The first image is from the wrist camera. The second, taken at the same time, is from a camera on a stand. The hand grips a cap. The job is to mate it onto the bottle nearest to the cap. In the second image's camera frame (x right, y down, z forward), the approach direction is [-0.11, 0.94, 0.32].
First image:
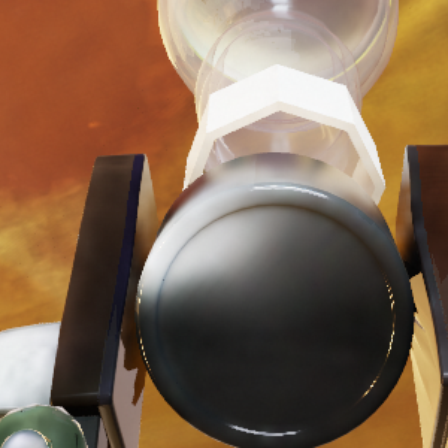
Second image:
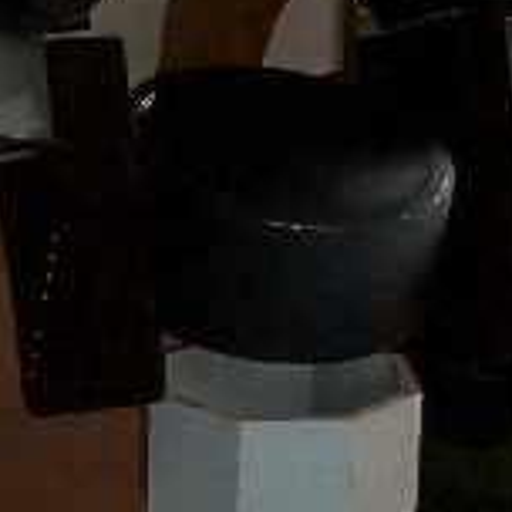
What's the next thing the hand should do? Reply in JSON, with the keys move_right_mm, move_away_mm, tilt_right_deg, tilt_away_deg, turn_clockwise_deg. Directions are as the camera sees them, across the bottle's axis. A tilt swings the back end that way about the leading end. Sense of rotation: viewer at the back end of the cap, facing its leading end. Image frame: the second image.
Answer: {"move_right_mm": 2.4, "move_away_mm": -7.8, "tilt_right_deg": -6, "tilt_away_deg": 12, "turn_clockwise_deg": 0}
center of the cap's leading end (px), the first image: (274, 270)
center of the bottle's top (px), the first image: (283, 193)
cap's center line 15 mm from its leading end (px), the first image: (275, 314)
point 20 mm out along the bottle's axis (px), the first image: (286, 273)
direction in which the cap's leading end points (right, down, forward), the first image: [-0.06, -0.11, 0.99]
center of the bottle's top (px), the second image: (282, 374)
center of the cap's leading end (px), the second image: (263, 282)
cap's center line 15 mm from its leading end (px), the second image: (283, 158)
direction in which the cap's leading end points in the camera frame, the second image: [-0.25, 0.84, 0.48]
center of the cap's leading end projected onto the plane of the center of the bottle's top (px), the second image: (260, 349)
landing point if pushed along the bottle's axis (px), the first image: (273, 240)
